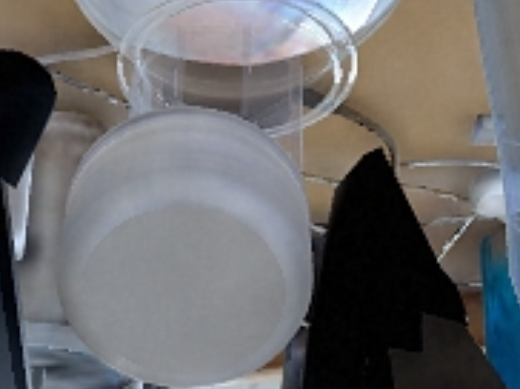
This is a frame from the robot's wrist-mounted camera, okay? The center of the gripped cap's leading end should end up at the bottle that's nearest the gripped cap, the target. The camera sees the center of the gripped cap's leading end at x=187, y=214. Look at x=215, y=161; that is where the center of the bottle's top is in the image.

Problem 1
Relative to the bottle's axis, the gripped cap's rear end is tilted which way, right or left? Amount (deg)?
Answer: 0°
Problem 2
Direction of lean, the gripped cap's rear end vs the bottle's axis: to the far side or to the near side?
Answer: near side
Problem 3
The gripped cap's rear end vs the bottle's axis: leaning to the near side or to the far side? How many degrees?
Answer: near side, 29°
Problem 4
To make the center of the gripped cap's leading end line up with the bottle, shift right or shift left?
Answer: right
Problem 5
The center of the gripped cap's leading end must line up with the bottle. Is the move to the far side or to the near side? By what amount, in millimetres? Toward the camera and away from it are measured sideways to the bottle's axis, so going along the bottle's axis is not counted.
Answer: far side, 5.7 mm
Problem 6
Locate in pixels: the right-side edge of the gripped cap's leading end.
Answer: x=307, y=218
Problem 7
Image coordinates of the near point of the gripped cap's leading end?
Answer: x=190, y=104
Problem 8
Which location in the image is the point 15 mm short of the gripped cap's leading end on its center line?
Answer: x=183, y=282
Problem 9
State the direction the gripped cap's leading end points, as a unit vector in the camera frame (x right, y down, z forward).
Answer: [0.04, -0.55, 0.84]
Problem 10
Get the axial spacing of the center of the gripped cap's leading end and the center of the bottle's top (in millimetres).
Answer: 11.6 mm
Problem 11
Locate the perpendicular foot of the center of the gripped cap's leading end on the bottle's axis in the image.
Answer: x=213, y=237
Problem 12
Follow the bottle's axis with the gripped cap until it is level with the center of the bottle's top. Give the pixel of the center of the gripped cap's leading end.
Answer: x=191, y=136
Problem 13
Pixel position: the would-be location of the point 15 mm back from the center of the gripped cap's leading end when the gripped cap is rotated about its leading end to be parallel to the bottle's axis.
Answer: x=182, y=324
